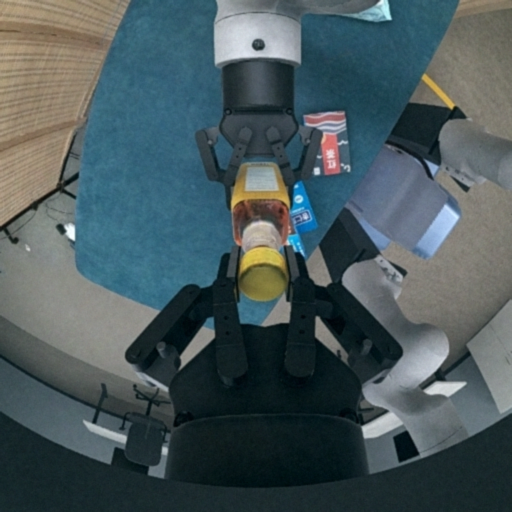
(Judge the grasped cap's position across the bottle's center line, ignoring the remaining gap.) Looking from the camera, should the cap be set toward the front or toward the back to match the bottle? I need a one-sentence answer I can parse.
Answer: It should be set toward the back.
